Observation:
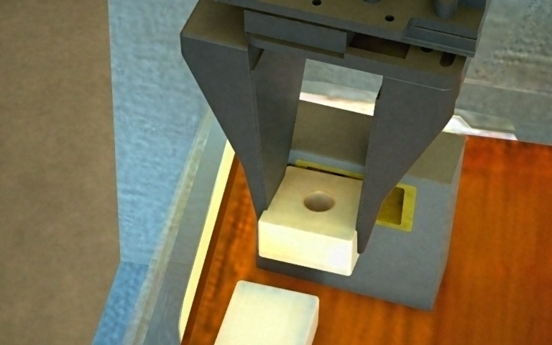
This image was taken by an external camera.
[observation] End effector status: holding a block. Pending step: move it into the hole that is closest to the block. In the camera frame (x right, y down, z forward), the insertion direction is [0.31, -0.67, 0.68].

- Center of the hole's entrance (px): (353, 195)
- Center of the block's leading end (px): (331, 191)
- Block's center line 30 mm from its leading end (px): (303, 249)
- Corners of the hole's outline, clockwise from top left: (306, 165), (404, 188), (400, 225), (305, 202)
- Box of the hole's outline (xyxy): [305, 165, 404, 225]
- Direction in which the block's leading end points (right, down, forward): [0.31, -0.60, 0.74]
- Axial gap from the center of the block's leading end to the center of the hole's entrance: 1.5 mm
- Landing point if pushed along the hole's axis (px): (332, 188)
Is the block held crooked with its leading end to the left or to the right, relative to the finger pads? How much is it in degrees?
0°
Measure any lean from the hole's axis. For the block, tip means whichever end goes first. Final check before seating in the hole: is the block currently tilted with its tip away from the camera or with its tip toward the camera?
It is tilted with its tip 5° away from the camera.
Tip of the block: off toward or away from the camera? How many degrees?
Away, 5°
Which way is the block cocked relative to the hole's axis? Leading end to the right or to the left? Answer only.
Right
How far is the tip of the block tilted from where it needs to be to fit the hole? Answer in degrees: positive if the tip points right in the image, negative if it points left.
+2°
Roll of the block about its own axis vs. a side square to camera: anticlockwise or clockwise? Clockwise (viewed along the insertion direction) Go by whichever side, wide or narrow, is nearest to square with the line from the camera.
Anticlockwise
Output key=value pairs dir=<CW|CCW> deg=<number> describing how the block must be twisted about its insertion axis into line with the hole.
dir=CW deg=3
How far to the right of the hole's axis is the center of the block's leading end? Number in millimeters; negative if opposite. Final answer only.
-7.5
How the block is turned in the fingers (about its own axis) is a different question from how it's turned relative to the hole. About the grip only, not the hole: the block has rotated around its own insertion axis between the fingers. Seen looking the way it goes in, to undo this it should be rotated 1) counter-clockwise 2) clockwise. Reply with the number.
2
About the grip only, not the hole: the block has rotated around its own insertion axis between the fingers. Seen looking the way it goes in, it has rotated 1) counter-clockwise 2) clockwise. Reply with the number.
1
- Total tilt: 5°
